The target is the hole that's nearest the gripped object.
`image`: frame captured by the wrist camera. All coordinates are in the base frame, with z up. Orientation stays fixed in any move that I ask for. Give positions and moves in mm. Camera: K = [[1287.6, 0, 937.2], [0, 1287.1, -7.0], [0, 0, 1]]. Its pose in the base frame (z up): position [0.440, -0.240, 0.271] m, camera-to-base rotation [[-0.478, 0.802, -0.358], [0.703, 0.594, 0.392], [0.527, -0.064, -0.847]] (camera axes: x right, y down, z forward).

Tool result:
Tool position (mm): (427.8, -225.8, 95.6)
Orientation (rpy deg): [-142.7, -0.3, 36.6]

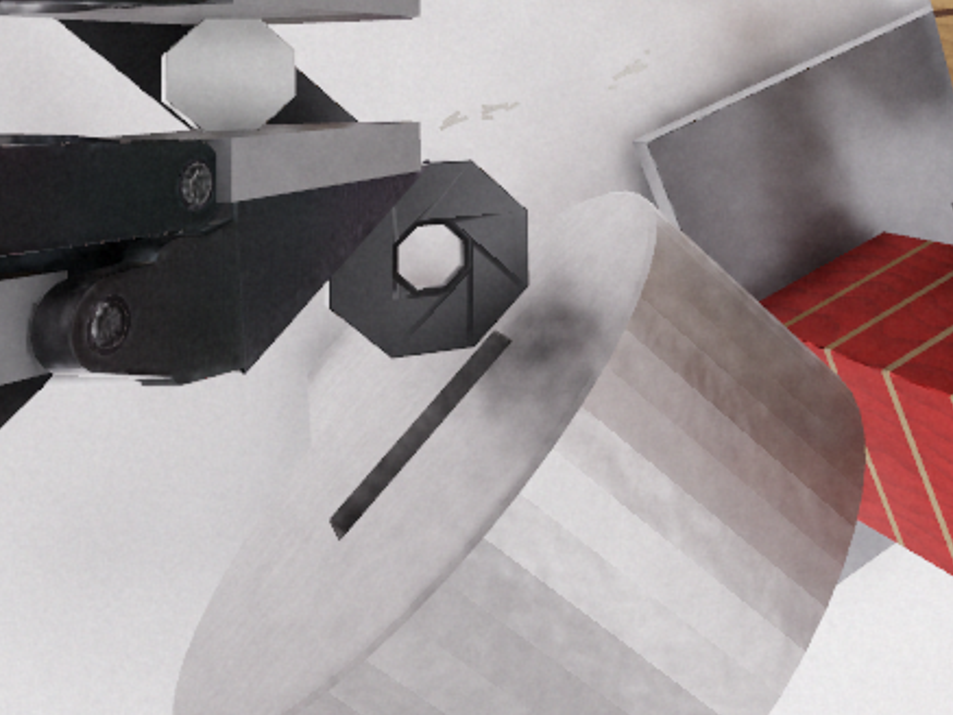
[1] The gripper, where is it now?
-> (427.8, -225.8, 95.6)
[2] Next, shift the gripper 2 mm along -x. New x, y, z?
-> (425.8, -225.8, 95.6)
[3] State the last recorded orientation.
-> [-142.7, -0.3, 36.6]
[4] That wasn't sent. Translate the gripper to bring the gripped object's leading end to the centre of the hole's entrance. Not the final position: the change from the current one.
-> (17.5, -0.4, 1.8)
